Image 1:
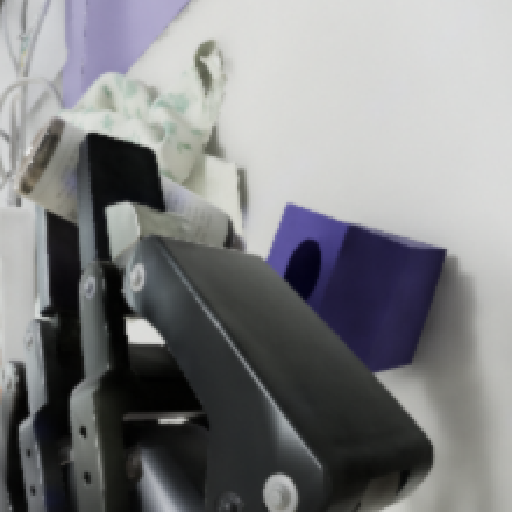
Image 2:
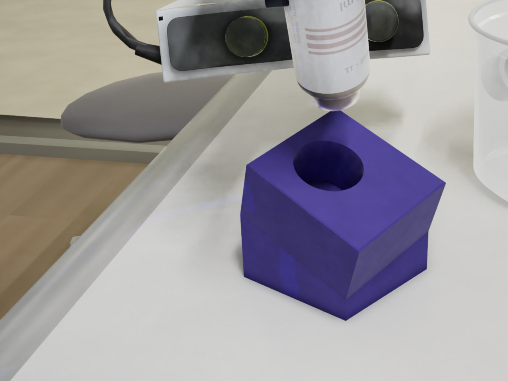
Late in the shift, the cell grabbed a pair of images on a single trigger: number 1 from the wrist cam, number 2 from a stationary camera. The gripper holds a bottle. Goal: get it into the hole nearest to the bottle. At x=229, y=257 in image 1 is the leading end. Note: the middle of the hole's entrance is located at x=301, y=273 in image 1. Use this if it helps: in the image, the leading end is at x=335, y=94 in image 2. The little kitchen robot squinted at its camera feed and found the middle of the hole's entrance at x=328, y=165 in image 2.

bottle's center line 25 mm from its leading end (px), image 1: x=165, y=223
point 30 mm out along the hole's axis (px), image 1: x=222, y=248
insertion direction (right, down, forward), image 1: [0.92, 0.29, 0.26]
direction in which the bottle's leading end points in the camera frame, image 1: [0.79, 0.42, 0.44]
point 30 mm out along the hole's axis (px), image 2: x=343, y=99
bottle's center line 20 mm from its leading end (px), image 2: x=329, y=45
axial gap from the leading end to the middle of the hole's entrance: 28.3 mm
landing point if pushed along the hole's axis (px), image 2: x=322, y=156
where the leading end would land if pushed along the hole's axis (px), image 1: x=304, y=280

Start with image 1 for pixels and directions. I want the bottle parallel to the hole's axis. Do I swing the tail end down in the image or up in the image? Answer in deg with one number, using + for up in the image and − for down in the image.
-9

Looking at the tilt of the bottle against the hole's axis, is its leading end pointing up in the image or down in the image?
down

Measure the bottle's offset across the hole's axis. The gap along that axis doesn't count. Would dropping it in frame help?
No

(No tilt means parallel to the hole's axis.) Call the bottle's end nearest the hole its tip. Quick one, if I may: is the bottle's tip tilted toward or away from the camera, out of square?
Away

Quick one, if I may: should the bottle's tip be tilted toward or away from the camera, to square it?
Toward

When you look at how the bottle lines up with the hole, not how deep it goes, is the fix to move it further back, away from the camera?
Yes

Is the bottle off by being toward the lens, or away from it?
Toward the lens, 4.0 mm.
